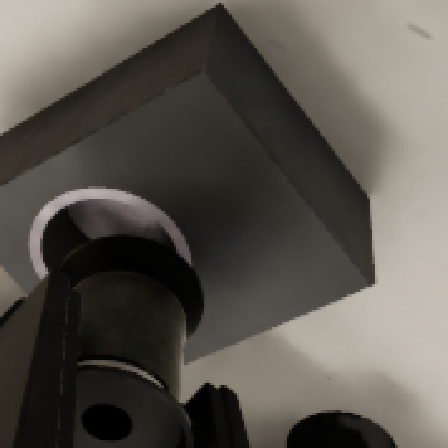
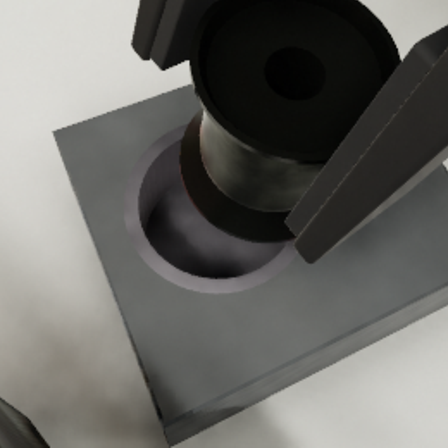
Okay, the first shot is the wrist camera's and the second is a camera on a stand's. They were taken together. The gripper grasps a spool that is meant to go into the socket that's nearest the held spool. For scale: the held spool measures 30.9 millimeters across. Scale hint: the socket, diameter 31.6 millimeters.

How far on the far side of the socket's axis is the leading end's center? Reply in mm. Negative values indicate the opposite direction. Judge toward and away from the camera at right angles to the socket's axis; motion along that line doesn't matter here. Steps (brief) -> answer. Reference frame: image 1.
Image 1: leading end at [128, 295], socket at [109, 257]
Image 2: leading end at [264, 161], socket at [219, 200]
Let g be the gap along the axis, d the offset away from image 1's camera, and s the offset to the right in image 1
s ≈ 6.3 mm
In image 1 it looks 5.8 mm out along the axis: 0.67 g + 0.74 d - 0.02 s = 5.8
In image 2 it looks 7.4 mm out along the axis: 0.4 g - 0.84 d - 0.37 s = 7.4
Solving: g = 14.2 mm, d = -4.8 mm
Final answer: -4.8
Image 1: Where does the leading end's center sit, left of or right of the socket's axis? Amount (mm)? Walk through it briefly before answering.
Leading end at [128, 295], socket at [109, 257]
Gap along the axis ≈ 14.1 mm
Pushed straight in, it lands at [141, 249]
Its miss has a component of 28.6 px right
Scale that way ≈ 4.53 px/mm
Offset = 28.6 / 4.53 = 6.3 mm
Final answer: 6.3 mm right
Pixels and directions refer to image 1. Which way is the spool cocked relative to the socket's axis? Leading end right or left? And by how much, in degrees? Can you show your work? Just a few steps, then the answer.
Leading end at [128, 295]
30 mm back along its center line: [107, 418]
If it were straight, that would be at [96, 414]
The difference has a component of 11.7 px right
At about 5.69 px/mm, that's 11.7 / 5.69 = 2.1 mm
Its tail end leans asin(2.1 / 30) = 4° that way, so its leading end points left
Final answer: 4° left
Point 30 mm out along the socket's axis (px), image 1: [76, 361]
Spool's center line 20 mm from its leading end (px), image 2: [282, 109]
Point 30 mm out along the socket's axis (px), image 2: [224, 126]
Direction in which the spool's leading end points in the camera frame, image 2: [-0.18, 0.49, 0.85]
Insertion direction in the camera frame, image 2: [-0.11, 0.52, 0.85]
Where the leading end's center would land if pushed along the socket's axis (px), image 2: [259, 193]
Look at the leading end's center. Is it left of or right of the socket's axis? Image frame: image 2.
Right
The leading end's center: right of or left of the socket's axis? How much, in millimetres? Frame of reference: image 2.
7.6 mm right
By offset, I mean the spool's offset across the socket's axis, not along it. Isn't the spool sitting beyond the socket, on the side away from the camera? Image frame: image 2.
Yes
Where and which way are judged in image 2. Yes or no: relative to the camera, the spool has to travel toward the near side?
Yes
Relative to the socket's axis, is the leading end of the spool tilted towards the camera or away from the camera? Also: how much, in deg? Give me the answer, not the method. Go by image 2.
1° away
